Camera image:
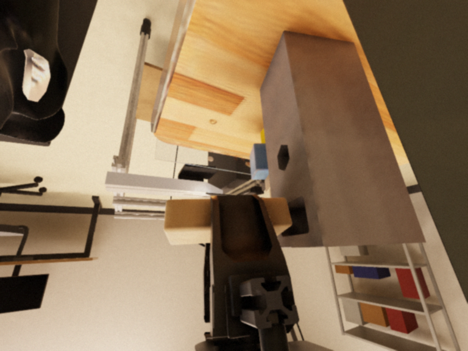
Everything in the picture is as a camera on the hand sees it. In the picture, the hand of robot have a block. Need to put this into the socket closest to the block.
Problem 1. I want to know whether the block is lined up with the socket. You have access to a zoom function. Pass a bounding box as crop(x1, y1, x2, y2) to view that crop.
crop(140, 100, 340, 300)
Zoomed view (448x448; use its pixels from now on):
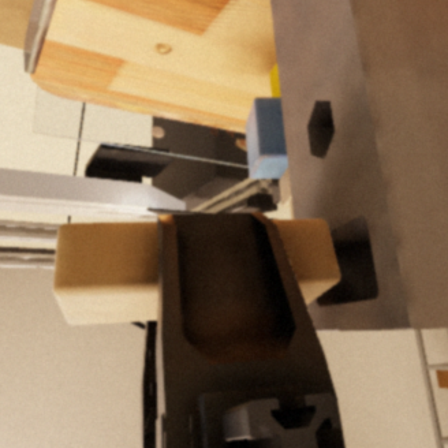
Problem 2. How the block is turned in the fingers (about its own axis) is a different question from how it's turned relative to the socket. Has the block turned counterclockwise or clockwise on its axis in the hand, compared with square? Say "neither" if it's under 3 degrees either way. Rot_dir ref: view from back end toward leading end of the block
neither
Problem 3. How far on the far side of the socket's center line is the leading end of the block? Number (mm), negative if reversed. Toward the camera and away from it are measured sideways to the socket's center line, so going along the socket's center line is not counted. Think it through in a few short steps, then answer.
Leading end at [313, 268], socket at [339, 265]
Gap along the axis ≈ 2.8 mm
Pushed straight in, it lands at [323, 267]
Its miss has a component of 15.5 px farther from the camera
Scale that way ≈ 1.81 px/mm
Offset = 15.5 / 1.81 = 8.6 mm
Final answer: 8.6
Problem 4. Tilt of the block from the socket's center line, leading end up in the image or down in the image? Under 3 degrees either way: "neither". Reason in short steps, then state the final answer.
Leading end at [313, 268]
50 mm back along its center line: [113, 275]
If it were straight, that would be at [114, 271]
The difference has a component of 3.9 px down in the image
At about 4.38 px/mm, that's 3.9 / 4.38 = 0.9 mm
Its back end leans asin(0.9 / 50) = 1° that way, so its leading end points up in the image
Final answer: neither
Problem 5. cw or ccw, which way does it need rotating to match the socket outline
cw
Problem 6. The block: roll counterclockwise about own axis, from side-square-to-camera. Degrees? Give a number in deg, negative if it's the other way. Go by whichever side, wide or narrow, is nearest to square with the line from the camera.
18
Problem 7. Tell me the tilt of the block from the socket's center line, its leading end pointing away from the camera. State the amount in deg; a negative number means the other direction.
0
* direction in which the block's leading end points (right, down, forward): [0.98, 0.01, 0.19]
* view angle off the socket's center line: 63 degrees
